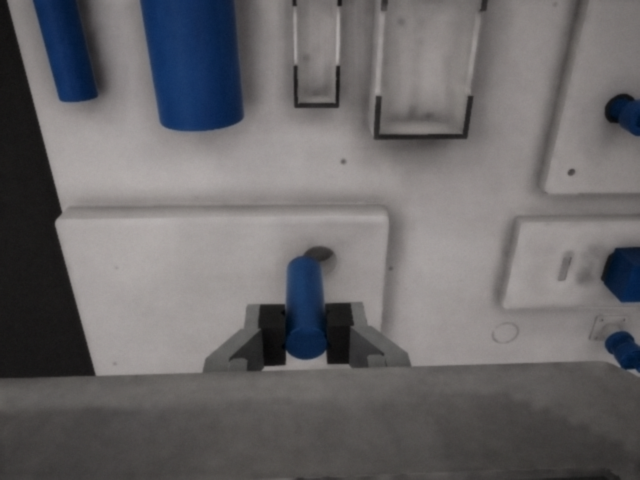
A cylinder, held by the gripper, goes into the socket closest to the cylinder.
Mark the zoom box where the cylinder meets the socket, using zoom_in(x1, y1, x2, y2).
zoom_in(220, 180, 400, 360)
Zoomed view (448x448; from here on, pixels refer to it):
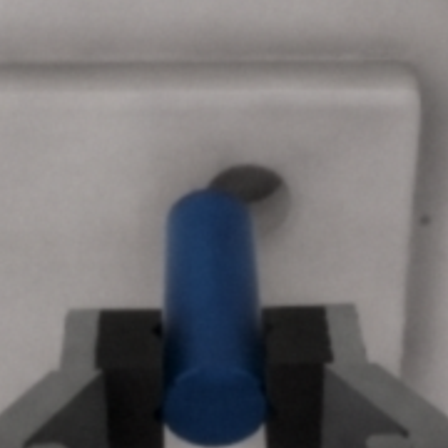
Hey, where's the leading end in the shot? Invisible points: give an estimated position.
[209, 224]
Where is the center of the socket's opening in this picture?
[247, 203]
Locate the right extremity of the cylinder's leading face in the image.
[254, 222]
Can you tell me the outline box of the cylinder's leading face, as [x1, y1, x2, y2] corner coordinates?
[165, 187, 253, 261]
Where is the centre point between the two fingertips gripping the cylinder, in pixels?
[212, 336]
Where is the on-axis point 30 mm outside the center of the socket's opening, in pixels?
[253, 295]
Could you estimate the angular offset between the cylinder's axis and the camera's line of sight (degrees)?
34 degrees
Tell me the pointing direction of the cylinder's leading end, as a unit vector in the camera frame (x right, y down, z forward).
[-0.05, -0.50, 0.86]
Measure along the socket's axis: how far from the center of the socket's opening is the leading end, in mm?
13 mm
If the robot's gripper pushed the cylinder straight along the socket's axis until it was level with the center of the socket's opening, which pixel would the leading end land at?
[208, 188]
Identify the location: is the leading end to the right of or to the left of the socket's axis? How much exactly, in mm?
Left, 7 mm
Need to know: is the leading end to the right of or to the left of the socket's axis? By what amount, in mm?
Left, 7 mm
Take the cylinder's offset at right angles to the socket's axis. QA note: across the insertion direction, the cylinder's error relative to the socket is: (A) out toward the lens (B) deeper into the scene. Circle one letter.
A
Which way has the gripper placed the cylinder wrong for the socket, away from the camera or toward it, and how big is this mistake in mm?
Toward the camera, 4 mm.
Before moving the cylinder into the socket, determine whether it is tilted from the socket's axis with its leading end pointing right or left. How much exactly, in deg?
0 degrees
